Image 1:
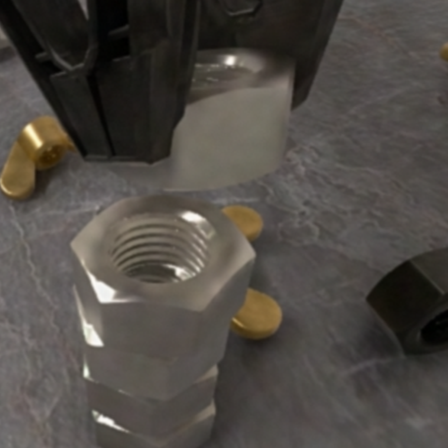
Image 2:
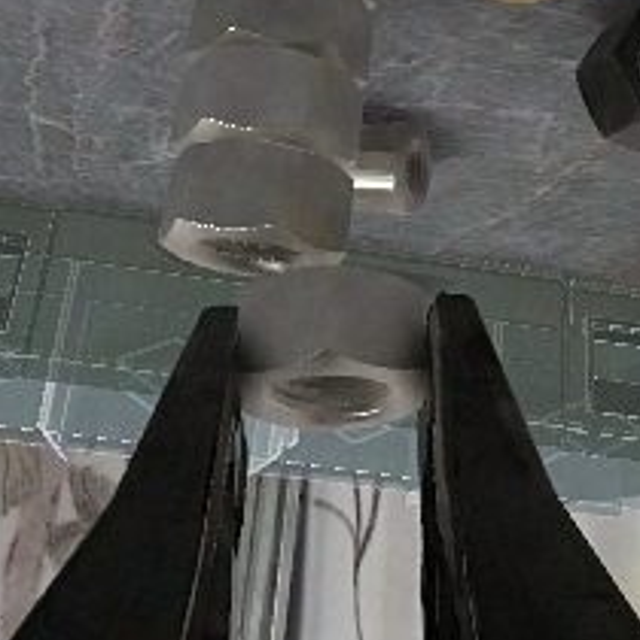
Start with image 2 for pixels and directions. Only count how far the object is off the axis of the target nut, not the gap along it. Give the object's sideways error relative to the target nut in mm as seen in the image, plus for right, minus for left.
+11.3 mm

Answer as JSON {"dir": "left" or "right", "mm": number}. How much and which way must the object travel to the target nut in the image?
{"dir": "left", "mm": 11.3}

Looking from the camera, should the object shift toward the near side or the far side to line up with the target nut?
Far side

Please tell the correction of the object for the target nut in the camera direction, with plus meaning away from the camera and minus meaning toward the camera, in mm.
+5.6 mm

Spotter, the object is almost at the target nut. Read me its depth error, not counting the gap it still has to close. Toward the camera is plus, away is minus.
+5.6 mm

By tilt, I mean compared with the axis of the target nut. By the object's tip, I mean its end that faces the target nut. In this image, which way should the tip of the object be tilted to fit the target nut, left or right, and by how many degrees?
Right, 6 degrees

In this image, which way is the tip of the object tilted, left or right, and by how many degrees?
Left, 6 degrees

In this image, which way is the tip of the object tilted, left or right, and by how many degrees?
Left, 6 degrees

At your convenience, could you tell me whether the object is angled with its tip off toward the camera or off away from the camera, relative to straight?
Away
